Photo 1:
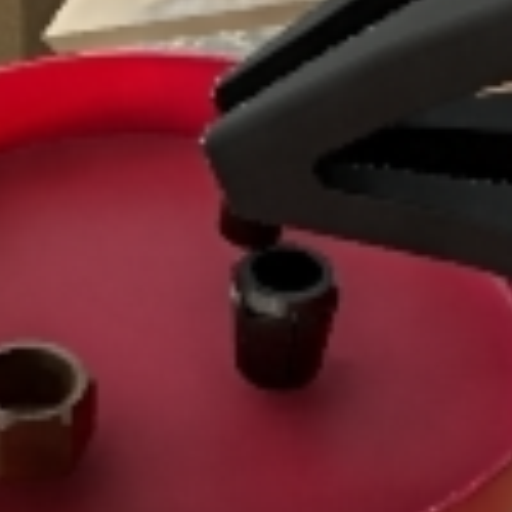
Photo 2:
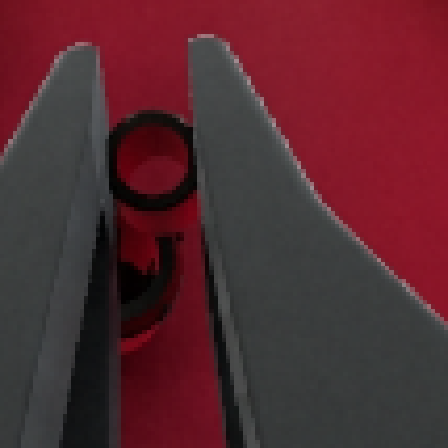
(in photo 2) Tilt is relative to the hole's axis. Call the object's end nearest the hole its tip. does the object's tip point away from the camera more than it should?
yes
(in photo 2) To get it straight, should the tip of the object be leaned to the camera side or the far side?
Lean it 9° to the camera side.
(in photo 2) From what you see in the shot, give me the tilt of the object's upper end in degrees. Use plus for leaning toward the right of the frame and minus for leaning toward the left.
-4°
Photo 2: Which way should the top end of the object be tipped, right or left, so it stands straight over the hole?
It should be tipped right.
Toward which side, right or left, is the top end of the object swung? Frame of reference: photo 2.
left
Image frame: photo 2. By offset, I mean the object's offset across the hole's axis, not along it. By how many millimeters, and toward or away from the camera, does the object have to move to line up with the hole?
7 mm toward the camera.
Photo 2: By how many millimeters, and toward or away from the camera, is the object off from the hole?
7 mm away from the camera.
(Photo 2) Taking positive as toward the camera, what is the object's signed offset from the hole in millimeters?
-7 mm
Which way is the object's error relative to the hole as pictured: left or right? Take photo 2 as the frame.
Right
